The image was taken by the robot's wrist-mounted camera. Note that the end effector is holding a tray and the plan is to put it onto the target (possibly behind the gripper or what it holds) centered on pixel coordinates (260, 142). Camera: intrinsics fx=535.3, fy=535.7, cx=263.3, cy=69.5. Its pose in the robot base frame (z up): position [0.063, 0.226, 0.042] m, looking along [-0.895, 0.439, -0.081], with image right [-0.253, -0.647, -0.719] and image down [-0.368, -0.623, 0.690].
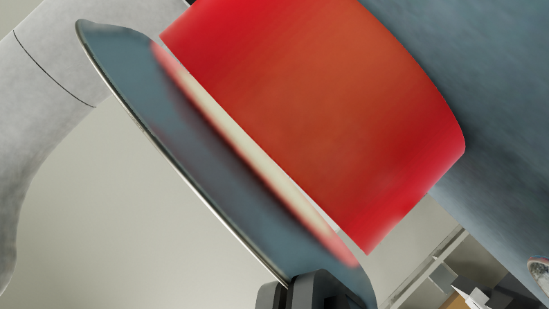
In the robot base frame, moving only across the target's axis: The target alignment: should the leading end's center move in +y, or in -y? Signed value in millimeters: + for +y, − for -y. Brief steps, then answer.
Move down in the image ≈ -1.0 mm, along [-0.35, -0.94, 0.00]
Move away from the camera ≈ 6.8 mm, along [-0.94, 0.35, 0.00]
y: -1.0 × -0.94 + 6.8 × 0.35 = 3.3 mm
Answer: 3.3
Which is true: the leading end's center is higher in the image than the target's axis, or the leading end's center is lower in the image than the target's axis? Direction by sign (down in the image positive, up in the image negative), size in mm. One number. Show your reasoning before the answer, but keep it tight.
Leading end at (256, 150), target at (260, 142)
Gap along the axis ≈ 2.7 mm
Pushed straight on, it lands at (261, 144)
Its miss has a component of 2.8 px down in the image
Scale that way ≈ 2.92 px/mm
Offset = 2.8 / 2.92 = 1.0 mm
Answer: 1.0
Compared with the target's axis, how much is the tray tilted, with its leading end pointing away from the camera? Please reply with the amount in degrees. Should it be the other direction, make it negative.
-1
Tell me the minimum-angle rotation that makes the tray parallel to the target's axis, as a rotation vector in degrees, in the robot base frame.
[1, 0, 0]
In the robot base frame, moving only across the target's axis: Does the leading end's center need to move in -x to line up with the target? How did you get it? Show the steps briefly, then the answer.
Move down in the image ≈ -1.0 mm, along [-0.35, -0.94, 0.00]
Move away from the camera ≈ 6.8 mm, along [-0.94, 0.35, 0.00]
x: -1.0 × -0.35 + 6.8 × -0.94 = -6.0 mm
Answer: yes
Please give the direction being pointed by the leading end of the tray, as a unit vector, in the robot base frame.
[0.01, -0.02, -1.00]
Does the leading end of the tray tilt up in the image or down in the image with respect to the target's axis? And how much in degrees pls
down, 1 degree
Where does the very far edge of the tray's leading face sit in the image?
(260, 145)
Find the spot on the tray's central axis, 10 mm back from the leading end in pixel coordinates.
(234, 170)
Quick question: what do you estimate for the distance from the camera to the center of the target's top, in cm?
18.9 cm
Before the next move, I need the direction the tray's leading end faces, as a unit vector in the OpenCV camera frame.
[0.73, -0.68, 0.06]
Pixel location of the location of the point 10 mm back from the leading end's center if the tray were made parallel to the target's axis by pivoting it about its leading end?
(234, 171)
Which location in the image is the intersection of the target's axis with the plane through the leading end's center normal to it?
(254, 147)
